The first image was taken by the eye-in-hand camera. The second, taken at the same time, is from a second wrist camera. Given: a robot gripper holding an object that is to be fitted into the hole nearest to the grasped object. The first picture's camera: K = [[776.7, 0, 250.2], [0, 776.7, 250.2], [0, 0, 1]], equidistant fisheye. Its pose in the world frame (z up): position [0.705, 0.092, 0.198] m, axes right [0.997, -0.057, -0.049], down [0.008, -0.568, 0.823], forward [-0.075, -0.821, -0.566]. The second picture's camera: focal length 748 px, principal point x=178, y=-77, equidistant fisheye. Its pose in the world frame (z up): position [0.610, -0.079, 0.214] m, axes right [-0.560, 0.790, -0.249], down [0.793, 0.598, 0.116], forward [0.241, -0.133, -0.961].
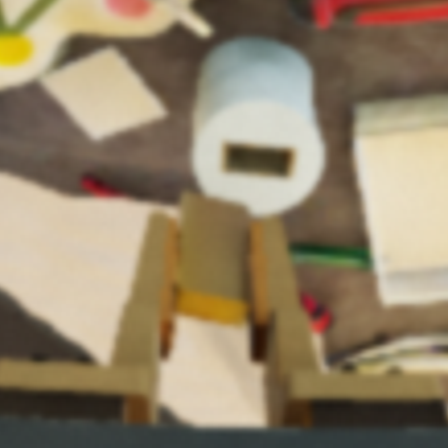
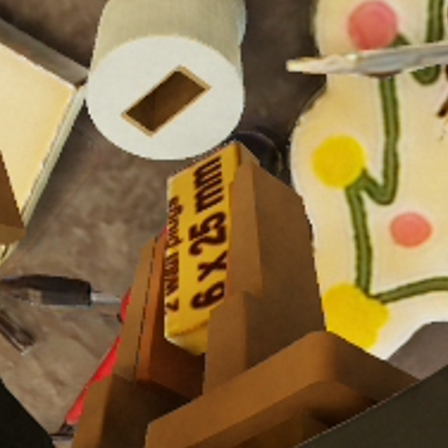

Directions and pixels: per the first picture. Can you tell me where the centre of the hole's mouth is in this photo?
x=258, y=160

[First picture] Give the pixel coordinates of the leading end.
x=213, y=209

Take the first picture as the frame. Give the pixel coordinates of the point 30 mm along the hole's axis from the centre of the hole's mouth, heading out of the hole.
x=263, y=214

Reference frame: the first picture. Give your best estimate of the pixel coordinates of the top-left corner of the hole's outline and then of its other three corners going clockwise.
x=227, y=143, x=292, y=150, x=288, y=177, x=224, y=171

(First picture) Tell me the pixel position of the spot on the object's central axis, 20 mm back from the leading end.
x=213, y=254

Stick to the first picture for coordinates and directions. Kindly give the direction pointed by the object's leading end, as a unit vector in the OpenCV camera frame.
[-0.05, -0.57, 0.82]

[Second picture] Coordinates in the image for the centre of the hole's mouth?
x=164, y=101

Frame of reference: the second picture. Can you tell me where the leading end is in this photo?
x=212, y=165

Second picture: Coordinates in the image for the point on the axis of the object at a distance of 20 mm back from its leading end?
x=214, y=238

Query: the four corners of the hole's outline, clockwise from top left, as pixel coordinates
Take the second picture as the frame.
x=124, y=113, x=178, y=68, x=205, y=89, x=151, y=133

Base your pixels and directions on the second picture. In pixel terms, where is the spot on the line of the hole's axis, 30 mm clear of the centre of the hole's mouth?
x=160, y=185

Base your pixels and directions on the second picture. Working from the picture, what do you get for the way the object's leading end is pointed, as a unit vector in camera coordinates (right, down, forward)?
[0.02, -0.40, 0.91]

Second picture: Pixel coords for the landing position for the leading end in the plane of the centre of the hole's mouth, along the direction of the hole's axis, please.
x=209, y=74

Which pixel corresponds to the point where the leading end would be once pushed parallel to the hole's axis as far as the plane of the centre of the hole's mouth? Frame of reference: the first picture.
x=213, y=150

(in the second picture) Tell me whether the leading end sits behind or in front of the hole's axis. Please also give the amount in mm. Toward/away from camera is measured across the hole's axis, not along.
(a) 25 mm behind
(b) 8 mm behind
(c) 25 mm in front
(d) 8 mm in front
d

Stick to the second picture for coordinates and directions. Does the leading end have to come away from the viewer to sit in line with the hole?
yes

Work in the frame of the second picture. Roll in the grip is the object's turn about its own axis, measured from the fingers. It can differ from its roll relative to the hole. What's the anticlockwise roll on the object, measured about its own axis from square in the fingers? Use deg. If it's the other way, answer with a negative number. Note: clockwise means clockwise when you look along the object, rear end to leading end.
-12

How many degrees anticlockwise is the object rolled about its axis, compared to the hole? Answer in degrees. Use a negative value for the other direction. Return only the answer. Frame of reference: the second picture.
-9

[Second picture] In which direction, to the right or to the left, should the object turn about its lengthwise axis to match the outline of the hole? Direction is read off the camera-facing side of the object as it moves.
left

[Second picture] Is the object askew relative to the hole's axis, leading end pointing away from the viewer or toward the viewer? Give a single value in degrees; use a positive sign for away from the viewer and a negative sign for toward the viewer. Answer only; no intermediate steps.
0

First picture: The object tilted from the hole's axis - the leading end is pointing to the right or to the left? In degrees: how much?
1° left
